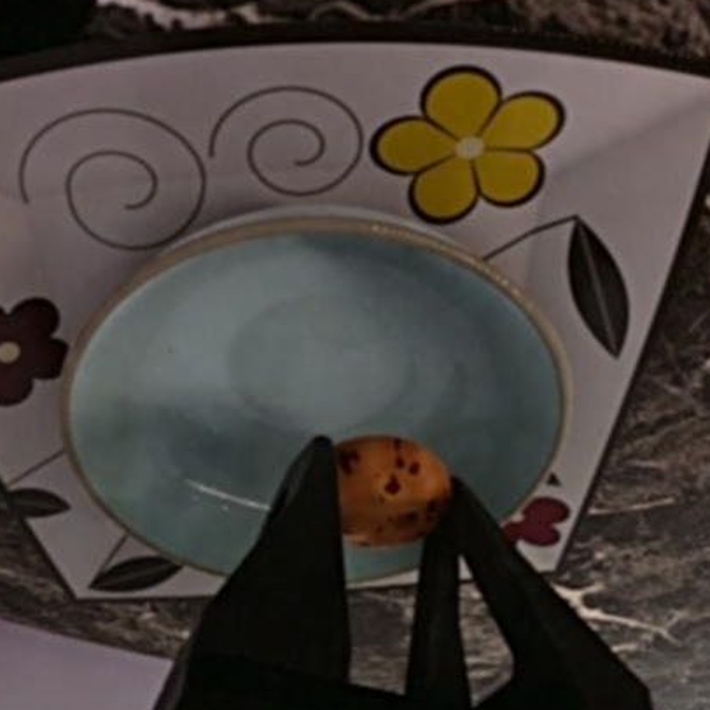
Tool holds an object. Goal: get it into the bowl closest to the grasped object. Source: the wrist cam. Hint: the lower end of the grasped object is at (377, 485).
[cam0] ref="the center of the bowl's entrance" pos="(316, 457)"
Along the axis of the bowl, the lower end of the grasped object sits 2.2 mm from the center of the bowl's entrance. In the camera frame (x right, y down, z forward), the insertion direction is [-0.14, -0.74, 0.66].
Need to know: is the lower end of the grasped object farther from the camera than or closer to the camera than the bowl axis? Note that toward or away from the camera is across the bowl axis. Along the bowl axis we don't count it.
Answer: farther

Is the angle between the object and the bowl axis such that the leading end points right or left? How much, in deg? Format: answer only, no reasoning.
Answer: 5.7 deg right

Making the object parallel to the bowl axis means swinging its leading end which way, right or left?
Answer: left
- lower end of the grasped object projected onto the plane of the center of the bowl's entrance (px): (376, 478)

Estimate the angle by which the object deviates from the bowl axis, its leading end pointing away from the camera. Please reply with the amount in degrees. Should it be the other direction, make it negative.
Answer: 4.9

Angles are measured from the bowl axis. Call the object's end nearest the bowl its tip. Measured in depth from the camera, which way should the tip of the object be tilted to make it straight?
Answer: Toward the camera
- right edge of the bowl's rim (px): (557, 439)
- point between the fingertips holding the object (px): (380, 481)
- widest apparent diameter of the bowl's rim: 493 px
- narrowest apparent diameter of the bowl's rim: 350 px
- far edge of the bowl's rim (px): (333, 584)
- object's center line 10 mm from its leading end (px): (377, 515)
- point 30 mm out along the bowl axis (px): (321, 565)
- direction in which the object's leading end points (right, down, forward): [-0.04, -0.68, 0.73]
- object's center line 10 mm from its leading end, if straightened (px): (381, 517)
